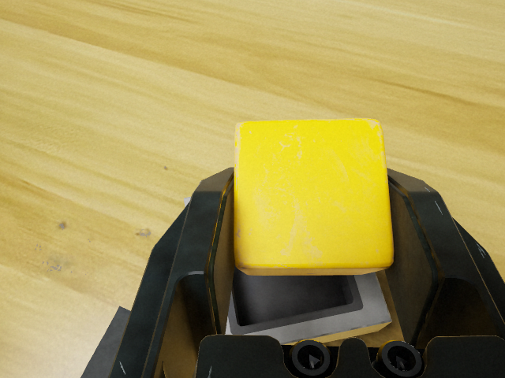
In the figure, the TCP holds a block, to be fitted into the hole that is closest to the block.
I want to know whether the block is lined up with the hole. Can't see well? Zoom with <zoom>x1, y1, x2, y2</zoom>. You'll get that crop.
<zoom>140, 20, 450, 330</zoom>
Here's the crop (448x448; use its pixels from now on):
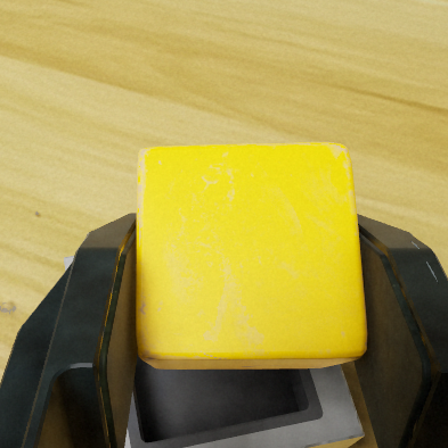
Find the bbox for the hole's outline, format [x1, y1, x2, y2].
[115, 258, 310, 444]
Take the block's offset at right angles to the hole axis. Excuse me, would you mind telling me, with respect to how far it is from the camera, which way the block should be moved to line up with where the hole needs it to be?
Nearer the camera
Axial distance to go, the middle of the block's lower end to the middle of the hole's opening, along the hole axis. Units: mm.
23.9 mm
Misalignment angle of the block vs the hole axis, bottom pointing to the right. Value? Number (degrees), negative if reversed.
-1
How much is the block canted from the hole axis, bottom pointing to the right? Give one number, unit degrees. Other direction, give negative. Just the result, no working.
-1
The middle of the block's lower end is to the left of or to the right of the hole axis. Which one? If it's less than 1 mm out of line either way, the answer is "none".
right
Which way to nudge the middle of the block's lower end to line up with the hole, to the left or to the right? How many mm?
left, 5.8 mm
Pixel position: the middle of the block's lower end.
[234, 285]
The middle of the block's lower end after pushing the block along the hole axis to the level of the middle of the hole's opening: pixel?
[230, 319]
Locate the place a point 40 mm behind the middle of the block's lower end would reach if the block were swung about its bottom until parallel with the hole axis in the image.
[245, 199]
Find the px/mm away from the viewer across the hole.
3.5
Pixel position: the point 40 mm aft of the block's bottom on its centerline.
[247, 245]
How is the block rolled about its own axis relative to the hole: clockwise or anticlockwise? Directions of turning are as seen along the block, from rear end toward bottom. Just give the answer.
clockwise
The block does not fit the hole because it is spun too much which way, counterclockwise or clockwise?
clockwise
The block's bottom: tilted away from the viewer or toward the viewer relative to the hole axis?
away
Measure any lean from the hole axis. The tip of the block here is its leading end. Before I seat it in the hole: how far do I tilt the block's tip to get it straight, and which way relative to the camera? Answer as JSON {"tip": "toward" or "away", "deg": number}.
{"tip": "toward", "deg": 13}
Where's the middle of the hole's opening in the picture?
[207, 344]
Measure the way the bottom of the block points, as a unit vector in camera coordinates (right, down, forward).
[0.06, 0.25, 0.97]
